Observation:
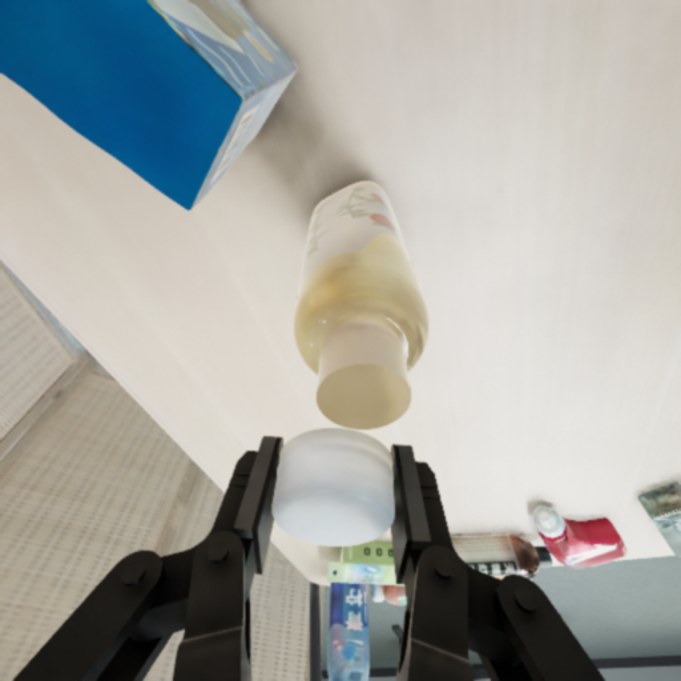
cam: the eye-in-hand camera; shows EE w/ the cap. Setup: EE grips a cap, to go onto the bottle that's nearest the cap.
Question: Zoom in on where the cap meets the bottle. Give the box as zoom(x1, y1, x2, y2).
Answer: zoom(210, 340, 460, 590)
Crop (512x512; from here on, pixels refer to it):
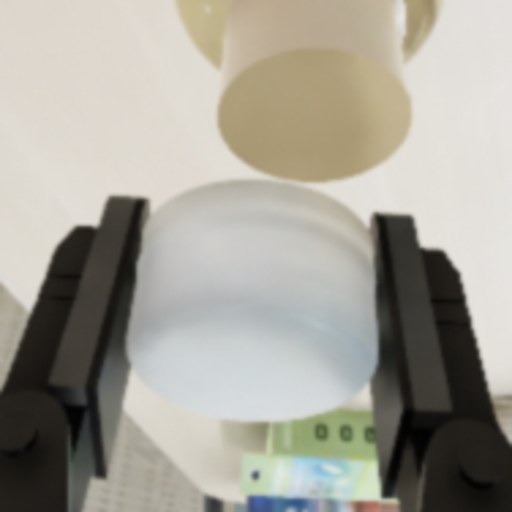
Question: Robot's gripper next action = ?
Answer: Shift the cap 10 mm to the right and 16 mm toward the viewer. Then slide it straight on.
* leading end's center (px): (257, 251)
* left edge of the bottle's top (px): (216, 120)
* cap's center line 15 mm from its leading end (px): (252, 334)
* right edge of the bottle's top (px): (412, 121)
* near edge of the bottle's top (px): (316, 47)
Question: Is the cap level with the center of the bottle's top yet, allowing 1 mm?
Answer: no
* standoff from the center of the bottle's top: 16 mm
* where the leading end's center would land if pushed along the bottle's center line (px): (259, 176)
